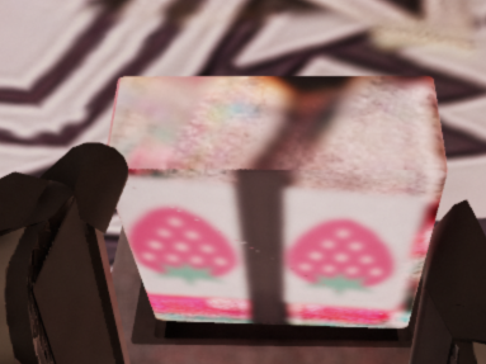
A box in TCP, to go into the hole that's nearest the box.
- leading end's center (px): (281, 286)
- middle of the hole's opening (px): (281, 303)
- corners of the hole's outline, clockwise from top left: (163, 269), (400, 271), (412, 341), (153, 337)
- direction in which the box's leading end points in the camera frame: [-0.01, 0.57, 0.82]
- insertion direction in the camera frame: [0.02, 0.76, 0.64]
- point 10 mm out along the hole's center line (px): (282, 273)
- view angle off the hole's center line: 39 degrees
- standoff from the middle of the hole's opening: 5.6 mm
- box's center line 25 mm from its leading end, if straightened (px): (283, 203)
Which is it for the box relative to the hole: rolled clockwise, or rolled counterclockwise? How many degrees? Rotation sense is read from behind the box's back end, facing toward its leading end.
0 degrees
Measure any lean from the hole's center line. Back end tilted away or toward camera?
toward
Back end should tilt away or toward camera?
away
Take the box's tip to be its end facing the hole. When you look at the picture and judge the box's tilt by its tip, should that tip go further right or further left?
The tip should go further right.
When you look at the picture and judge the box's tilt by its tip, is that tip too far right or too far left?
The tip is too far left.
